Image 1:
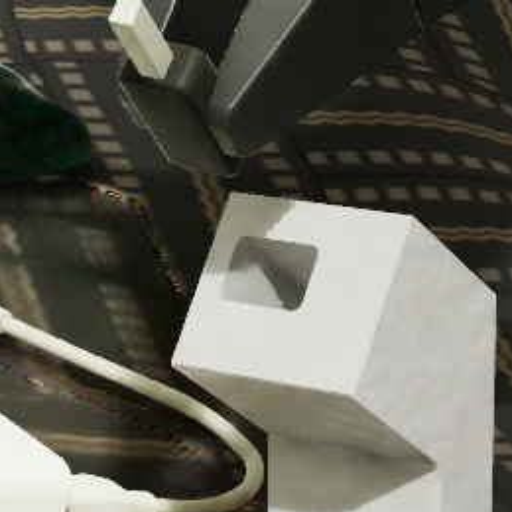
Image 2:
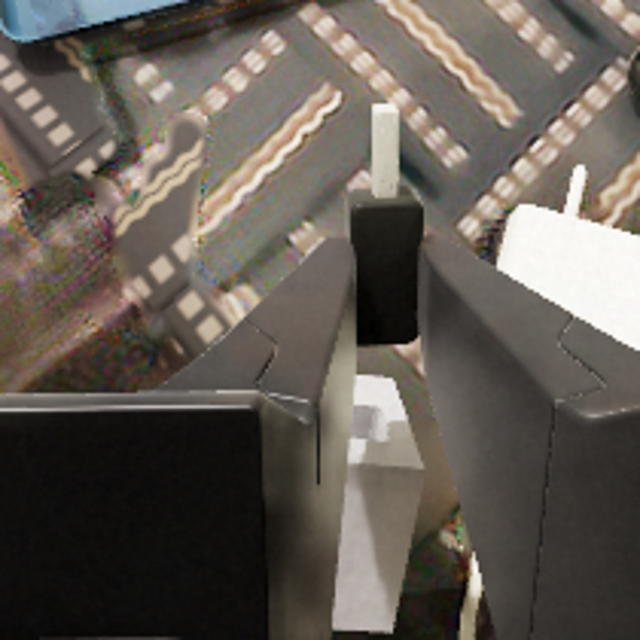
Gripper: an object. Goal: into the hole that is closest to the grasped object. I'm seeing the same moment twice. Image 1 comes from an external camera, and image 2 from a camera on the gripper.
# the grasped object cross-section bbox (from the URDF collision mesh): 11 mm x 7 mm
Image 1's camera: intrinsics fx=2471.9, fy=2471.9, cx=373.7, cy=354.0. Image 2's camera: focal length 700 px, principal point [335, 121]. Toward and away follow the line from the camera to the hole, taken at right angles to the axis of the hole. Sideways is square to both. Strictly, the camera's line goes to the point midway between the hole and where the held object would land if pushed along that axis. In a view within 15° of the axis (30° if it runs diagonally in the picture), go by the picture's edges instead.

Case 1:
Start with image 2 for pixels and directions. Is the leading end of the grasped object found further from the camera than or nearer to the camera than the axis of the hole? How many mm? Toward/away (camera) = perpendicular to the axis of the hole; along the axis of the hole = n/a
Nearer, 8.8 mm
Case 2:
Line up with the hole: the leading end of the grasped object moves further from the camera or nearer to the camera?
Further
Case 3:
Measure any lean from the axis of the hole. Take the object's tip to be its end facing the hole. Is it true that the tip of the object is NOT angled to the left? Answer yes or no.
yes
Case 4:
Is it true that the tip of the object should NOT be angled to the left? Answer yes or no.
no
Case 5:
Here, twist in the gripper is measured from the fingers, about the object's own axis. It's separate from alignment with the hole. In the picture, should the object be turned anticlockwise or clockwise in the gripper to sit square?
clockwise
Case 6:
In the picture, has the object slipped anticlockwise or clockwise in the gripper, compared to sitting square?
anticlockwise
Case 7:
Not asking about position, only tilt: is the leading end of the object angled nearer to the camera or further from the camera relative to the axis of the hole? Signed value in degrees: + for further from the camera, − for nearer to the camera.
9
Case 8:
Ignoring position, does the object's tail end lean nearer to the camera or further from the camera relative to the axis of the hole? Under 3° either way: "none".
Nearer
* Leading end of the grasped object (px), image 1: [213, 153]
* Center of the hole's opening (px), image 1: [269, 272]
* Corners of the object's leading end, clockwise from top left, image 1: [188, 124], [257, 139], [239, 182], [169, 167]
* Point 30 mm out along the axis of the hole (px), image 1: [163, 186]
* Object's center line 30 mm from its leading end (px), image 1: [143, 36]
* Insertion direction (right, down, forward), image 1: [0.44, 0.36, 0.82]
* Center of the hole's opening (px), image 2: [347, 419]
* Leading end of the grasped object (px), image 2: [382, 335]
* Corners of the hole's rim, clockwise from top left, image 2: [304, 399], [381, 406], [392, 441], [308, 434]
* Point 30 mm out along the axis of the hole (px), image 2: [377, 257]
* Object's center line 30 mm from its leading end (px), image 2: [385, 154]
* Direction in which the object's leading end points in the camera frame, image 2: [0.00, 0.96, 0.28]
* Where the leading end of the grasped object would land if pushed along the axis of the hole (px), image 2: [359, 454]
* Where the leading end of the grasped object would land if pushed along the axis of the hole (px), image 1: [283, 214]
